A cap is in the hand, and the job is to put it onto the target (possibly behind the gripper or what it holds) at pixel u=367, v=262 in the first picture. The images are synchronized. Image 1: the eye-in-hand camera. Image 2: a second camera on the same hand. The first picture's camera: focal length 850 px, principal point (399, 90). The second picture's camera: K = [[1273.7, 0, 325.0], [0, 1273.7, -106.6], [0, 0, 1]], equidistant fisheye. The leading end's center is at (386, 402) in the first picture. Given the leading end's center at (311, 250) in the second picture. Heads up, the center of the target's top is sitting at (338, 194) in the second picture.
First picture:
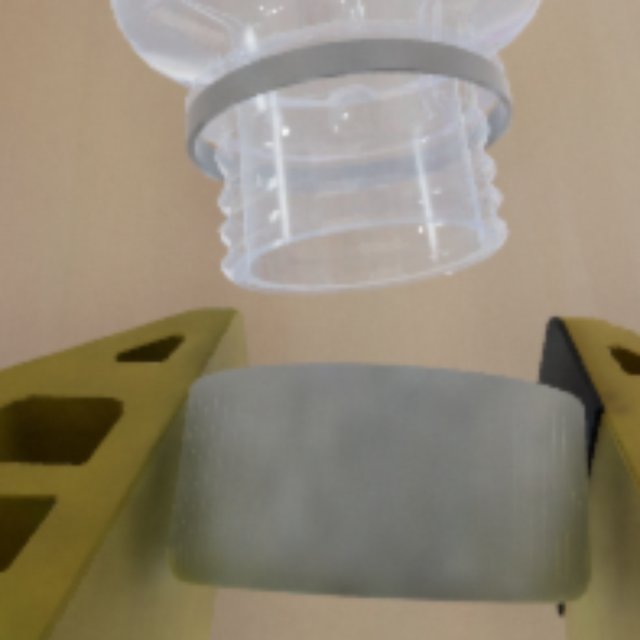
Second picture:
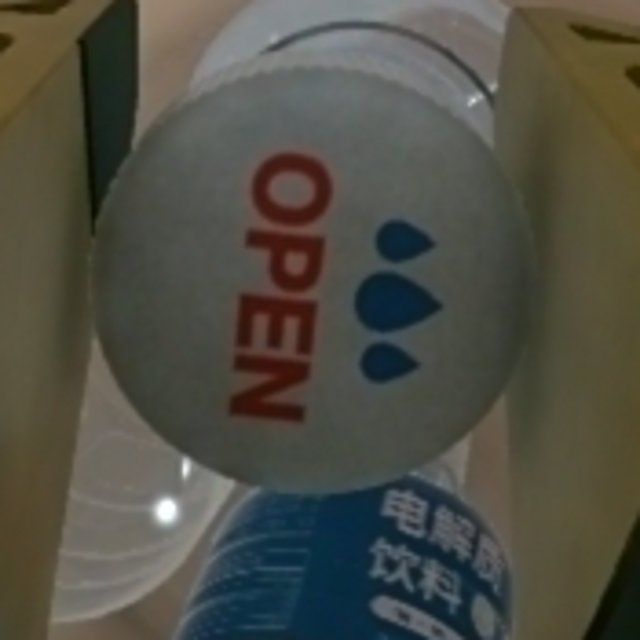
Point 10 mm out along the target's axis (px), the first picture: (380, 365)
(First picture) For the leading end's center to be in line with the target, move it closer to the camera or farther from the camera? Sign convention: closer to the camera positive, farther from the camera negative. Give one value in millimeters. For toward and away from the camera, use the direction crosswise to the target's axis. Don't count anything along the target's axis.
-3.6
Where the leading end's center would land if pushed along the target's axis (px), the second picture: (333, 230)
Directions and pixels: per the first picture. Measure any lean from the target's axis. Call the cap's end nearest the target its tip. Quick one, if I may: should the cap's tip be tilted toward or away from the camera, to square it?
Toward
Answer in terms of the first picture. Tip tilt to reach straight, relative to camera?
5° toward the camera.
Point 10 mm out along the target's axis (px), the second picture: (322, 205)
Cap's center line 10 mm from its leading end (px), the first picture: (380, 526)
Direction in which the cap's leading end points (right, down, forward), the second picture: [-0.03, 0.04, 1.00]
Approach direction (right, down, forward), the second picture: [0.15, 0.14, 0.98]
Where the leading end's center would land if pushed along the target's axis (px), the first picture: (368, 254)
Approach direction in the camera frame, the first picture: [-0.13, -0.90, 0.41]
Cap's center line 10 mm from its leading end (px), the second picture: (312, 279)
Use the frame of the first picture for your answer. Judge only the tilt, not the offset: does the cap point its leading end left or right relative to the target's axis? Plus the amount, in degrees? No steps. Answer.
Right, 10°
